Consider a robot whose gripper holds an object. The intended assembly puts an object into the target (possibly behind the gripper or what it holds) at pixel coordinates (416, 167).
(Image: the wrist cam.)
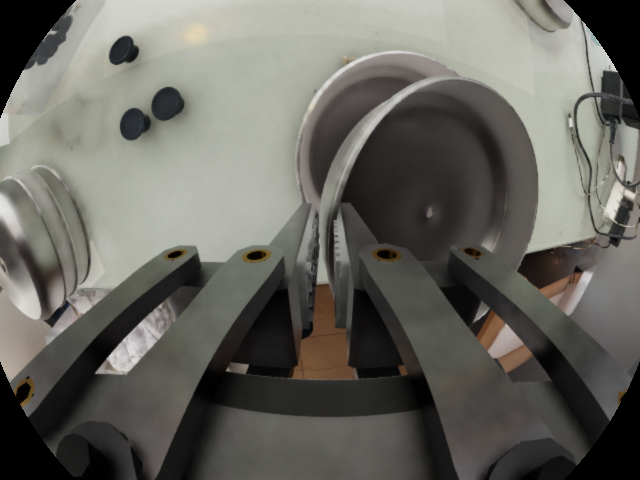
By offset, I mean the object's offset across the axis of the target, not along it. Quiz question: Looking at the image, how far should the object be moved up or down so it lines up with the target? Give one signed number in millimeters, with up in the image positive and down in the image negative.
+23.2 mm
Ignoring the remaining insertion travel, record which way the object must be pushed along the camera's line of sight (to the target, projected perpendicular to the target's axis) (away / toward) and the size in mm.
Toward, 14.4 mm
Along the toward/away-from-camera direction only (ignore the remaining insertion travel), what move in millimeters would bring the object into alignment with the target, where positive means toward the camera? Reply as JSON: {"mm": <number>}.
{"mm": 14.4}
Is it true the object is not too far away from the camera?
No
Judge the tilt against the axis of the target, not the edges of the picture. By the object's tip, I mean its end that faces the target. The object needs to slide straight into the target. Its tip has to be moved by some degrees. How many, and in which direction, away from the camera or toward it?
3 degrees, away from the camera.
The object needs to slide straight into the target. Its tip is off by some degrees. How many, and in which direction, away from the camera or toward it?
3 degrees, toward the camera.
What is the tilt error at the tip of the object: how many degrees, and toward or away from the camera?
3° toward the camera
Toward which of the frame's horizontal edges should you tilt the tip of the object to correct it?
Toward the top edge
